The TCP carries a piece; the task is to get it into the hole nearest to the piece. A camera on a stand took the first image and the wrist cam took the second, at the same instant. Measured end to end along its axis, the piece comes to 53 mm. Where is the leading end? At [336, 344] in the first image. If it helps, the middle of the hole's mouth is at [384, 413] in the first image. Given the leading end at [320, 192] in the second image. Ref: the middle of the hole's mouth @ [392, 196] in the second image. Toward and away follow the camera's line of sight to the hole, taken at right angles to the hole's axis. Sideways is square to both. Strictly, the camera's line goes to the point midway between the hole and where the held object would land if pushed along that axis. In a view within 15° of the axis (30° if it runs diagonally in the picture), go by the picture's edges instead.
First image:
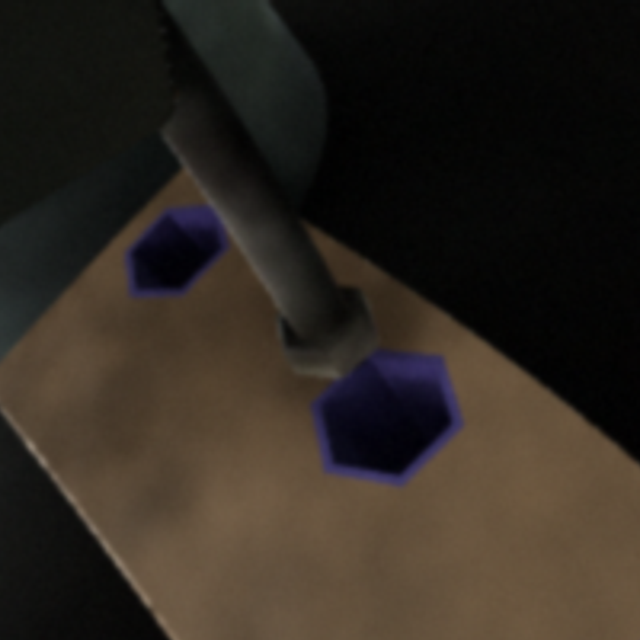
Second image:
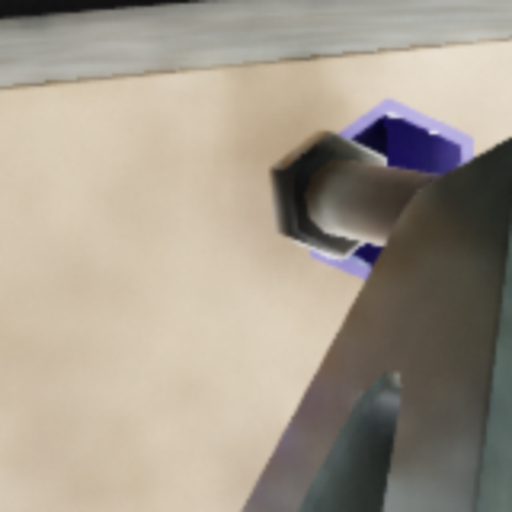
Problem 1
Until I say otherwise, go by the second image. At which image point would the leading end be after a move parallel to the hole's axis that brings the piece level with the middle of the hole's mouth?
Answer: [306, 185]
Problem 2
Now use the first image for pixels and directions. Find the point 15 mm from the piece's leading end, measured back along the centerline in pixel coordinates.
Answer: [268, 230]
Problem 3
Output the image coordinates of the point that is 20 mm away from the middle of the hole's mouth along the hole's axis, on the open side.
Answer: [275, 274]
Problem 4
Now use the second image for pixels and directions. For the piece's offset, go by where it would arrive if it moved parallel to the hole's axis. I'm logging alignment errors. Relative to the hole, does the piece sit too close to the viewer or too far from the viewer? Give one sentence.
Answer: It sits too close to the viewer.
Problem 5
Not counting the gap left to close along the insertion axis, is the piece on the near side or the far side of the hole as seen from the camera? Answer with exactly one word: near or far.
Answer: near
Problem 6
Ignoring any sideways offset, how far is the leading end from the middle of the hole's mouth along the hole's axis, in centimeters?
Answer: 0.32 cm
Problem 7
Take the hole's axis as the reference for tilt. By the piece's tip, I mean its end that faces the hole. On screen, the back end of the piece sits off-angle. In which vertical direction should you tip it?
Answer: Down
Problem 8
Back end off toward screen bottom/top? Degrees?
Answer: Toward screen top, 5.9°
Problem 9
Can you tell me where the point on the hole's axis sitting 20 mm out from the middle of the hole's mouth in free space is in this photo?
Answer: [497, 248]
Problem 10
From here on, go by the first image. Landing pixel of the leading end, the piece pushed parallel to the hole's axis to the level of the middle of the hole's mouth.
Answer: [350, 364]
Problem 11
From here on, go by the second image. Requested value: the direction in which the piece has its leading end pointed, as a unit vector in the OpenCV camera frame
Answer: [-0.39, -0.04, 0.92]
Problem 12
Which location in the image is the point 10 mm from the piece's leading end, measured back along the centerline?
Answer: [370, 202]
